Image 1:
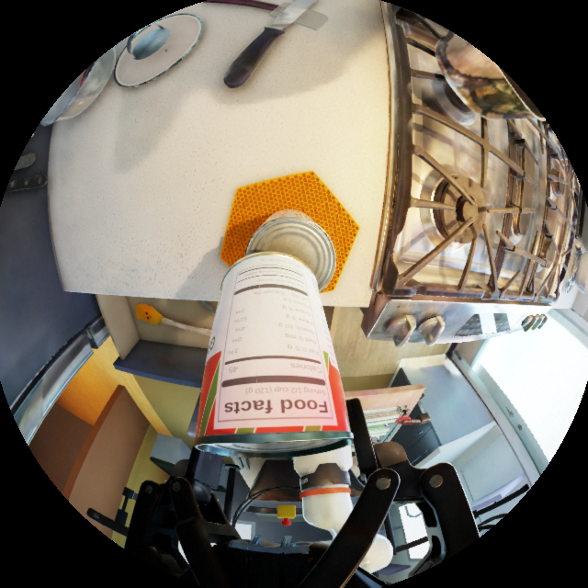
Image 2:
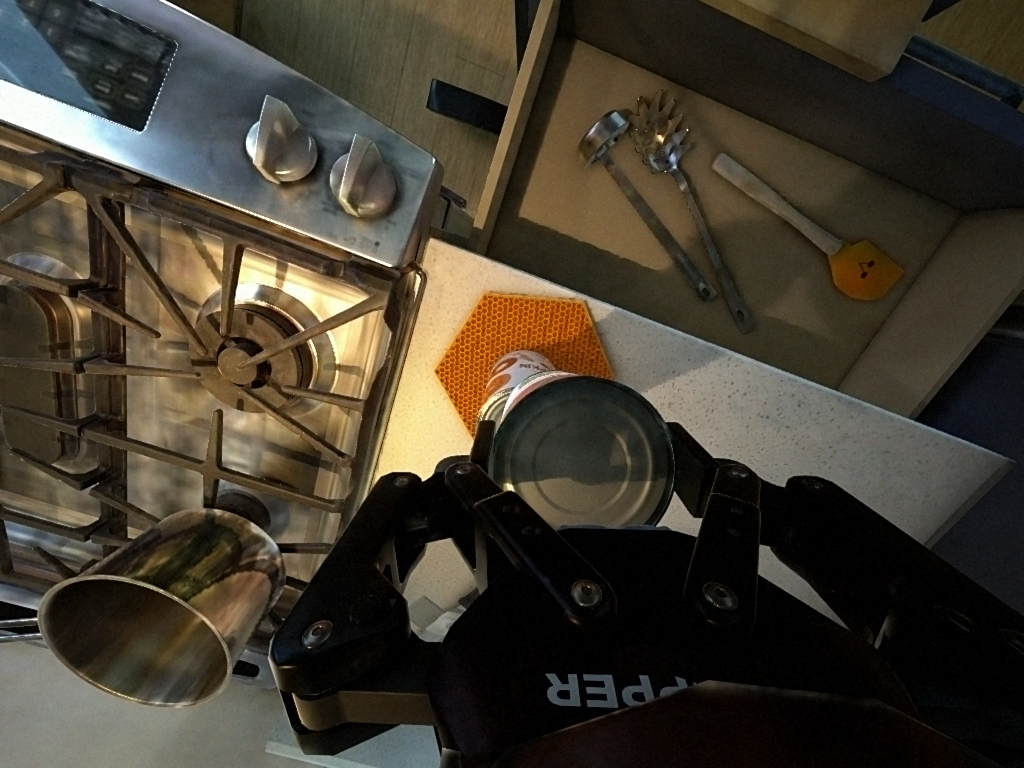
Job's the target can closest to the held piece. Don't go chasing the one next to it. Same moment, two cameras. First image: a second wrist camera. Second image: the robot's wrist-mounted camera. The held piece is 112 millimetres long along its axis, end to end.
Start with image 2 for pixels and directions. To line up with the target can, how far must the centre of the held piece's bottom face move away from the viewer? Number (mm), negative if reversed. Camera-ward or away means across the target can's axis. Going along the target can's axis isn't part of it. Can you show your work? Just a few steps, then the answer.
Image 2: leading end at (554, 422), target can at (523, 432)
Image 1: leading end at (269, 293), target can at (290, 262)
Let g be the gap along the axis, d the offset away from image 2's camera, and s the offset to the right in image 2
s ≈ 23.1 mm
In image 2 it looks -7.3 mm out along the axis: 0.46 g + 0.89 d - 0.08 s = -7.3
In image 1 it looks 22.7 mm out along the axis: 0.3 g - 0.9 d + 0.32 s = 22.7
Solving: g = 12.8 mm, d = -12.7 mm
Answer: 12.7
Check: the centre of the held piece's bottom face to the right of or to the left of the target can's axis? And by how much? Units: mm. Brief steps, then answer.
Leading end at (554, 422), target can at (523, 432)
Gap along the axis ≈ 12.9 mm
Pushed straight on, it lands at (552, 415)
Its miss has a component of 30.8 px to the right
Scale that way ≈ 1.33 px/mm
Offset = 30.8 / 1.33 = 23.2 mm
Answer: Right, 23.2 mm
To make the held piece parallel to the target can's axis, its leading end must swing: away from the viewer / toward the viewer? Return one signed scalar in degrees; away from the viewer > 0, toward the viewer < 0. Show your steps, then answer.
If it were straight, the held piece would be seen about 26° from end-on
It's seen about 11° from end-on
Its back end leans 26 - 11 = 15° toward the viewer, so its leading end points away from the viewer
Answer: -15
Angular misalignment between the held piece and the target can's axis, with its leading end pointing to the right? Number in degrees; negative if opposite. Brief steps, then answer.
Leading end at (554, 422)
50 mm back along its center line: (563, 437)
If it were straight, that would be at (560, 460)
The difference has a component of 3.8 px to the right
At about 1.75 px/mm, that's 3.8 / 1.75 = 2.2 mm
Its back end leans asin(2.2 / 50) = 3° that way, so its leading end points to the left
Answer: -3
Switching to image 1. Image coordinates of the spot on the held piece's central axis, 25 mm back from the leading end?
(269, 317)
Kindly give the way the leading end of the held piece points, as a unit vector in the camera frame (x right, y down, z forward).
[-0.09, -0.66, 0.74]
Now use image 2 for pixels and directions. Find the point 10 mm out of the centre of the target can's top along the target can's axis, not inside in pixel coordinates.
(523, 439)
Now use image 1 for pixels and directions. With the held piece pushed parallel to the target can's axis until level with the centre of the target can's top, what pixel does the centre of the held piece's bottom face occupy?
(270, 286)
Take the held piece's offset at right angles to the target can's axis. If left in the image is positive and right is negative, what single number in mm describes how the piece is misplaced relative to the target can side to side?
+14.5 mm
